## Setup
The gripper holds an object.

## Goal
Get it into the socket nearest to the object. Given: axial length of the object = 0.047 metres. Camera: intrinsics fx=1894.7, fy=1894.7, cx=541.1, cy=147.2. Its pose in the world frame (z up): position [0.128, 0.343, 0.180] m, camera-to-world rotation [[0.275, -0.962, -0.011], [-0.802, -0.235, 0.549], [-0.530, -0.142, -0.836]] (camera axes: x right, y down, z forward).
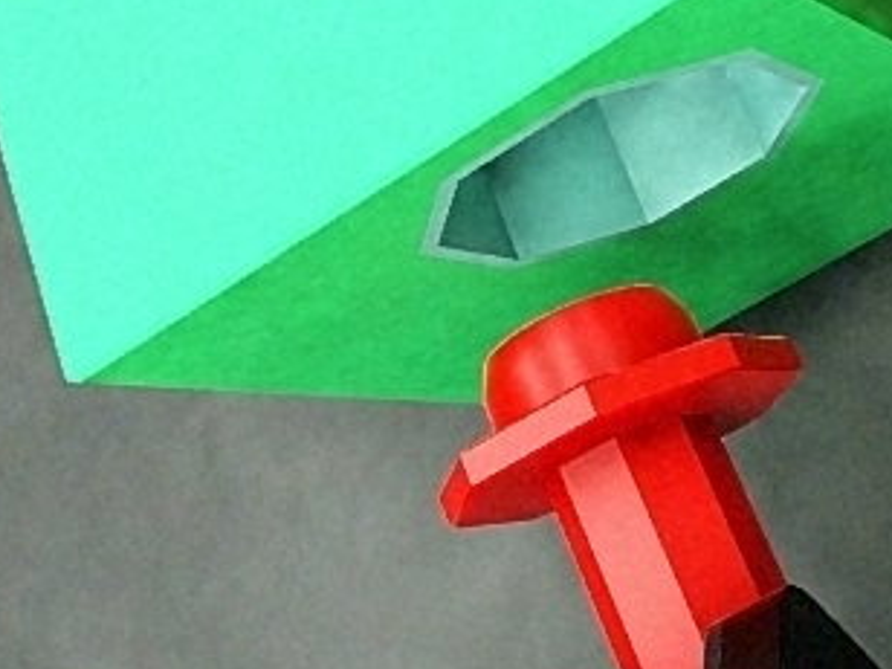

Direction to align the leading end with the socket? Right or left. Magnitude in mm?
8.3 mm right
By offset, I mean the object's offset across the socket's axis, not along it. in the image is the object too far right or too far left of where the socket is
too far left
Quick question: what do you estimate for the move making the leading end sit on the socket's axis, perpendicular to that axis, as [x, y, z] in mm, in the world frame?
[6.0, -6.4, -0.8]
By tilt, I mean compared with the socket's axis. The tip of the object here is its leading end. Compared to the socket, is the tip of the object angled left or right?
Left.
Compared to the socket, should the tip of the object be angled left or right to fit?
Right.
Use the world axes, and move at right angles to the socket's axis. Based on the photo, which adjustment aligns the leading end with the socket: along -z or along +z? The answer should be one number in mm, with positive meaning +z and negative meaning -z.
-0.8
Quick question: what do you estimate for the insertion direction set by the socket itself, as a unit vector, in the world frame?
[0.73, 0.68, 0.00]
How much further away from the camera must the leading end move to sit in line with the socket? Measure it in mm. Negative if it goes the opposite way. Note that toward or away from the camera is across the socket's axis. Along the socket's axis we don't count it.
-3.0
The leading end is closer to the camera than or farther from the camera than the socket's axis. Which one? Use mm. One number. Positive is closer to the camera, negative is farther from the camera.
-3.0
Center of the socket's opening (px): [621, 167]
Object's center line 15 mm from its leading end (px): [650, 502]
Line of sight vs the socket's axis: 70 degrees
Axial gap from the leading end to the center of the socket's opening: 10.1 mm
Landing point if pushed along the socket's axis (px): [531, 218]
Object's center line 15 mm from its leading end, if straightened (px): [644, 504]
